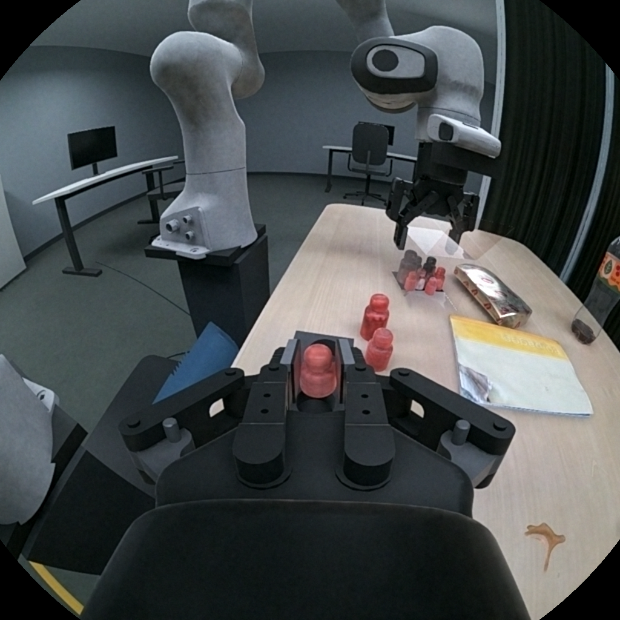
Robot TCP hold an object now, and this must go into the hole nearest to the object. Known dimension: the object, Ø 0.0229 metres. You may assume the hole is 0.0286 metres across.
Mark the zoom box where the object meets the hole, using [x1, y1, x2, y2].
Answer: [260, 340, 390, 470]
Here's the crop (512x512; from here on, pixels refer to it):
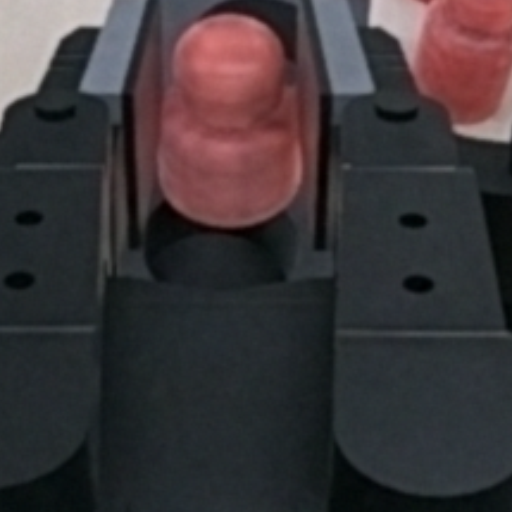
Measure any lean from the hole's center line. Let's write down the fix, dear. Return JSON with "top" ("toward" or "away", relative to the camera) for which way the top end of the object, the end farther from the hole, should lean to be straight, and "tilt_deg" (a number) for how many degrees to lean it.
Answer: {"top": "toward", "tilt_deg": 4}
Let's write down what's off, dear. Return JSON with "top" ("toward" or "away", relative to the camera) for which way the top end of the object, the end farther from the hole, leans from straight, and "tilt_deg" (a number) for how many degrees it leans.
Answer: {"top": "away", "tilt_deg": 4}
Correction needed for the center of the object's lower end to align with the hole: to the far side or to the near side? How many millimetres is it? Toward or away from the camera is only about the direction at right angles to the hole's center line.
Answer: 2 mm to the far side
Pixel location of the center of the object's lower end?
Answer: (229, 174)
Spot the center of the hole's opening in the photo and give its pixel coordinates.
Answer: (221, 244)
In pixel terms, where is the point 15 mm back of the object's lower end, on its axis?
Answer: (229, 109)
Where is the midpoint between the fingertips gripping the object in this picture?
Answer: (229, 74)
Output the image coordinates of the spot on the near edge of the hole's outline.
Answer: (213, 311)
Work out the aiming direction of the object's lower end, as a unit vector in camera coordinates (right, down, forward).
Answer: [0.02, 0.84, 0.54]
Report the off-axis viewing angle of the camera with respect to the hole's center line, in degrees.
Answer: 34
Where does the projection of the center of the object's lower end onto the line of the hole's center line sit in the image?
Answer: (229, 166)
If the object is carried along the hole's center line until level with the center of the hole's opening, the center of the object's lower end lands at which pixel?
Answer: (221, 251)
